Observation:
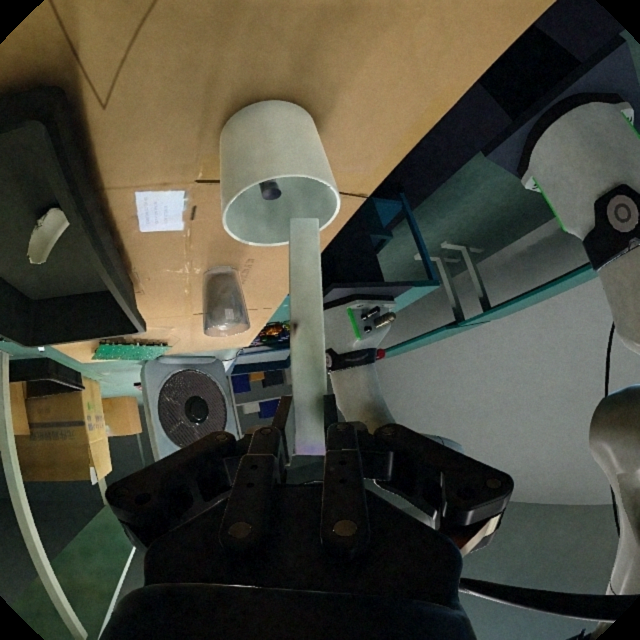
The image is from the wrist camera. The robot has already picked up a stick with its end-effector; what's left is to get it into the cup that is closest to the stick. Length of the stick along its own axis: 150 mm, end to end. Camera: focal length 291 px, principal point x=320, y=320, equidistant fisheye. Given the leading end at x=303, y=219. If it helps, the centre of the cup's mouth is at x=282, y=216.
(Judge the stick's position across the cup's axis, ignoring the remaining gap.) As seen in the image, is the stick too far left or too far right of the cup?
Too far right

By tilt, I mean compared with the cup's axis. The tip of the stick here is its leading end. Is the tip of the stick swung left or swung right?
It's swung right.

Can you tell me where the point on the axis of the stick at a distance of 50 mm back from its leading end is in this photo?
x=304, y=287

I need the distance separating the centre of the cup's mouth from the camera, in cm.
20.5 cm

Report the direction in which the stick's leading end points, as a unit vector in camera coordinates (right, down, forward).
[-0.04, -0.97, 0.24]

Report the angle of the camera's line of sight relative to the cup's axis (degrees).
55 degrees

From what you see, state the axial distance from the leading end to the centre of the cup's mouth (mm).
5.8 mm

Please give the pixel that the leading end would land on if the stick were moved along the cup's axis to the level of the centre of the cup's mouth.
x=302, y=212

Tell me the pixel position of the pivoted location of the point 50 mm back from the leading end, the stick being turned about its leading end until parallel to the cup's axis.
x=319, y=285
